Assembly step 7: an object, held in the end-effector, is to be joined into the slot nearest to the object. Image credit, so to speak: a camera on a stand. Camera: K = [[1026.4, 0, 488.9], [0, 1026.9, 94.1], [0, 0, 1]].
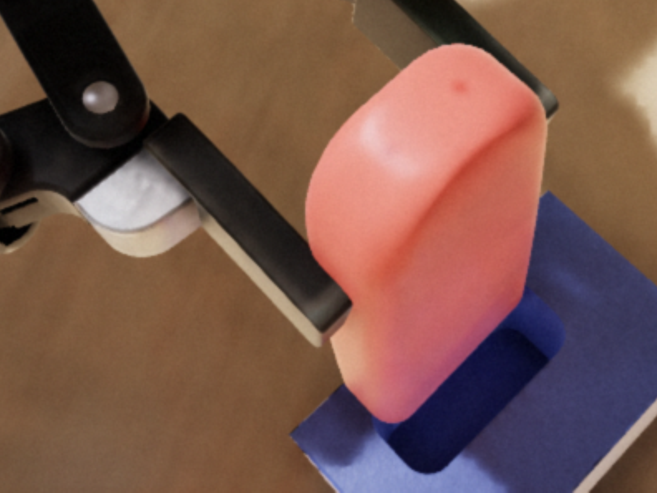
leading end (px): (434, 329)
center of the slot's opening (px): (470, 372)
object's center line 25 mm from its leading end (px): (434, 299)
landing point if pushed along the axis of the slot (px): (435, 333)
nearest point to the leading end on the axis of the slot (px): (470, 368)
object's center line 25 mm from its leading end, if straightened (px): (428, 291)
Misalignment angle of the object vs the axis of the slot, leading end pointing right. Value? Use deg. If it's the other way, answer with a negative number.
-2
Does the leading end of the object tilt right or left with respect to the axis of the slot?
left
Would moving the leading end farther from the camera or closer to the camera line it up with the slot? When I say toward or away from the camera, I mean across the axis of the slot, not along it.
closer
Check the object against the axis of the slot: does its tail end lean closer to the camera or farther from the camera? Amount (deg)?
4 degrees closer
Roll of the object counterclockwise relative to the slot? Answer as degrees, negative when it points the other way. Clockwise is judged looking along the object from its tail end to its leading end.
1
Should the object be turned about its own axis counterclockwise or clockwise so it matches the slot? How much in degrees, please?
1 degree clockwise
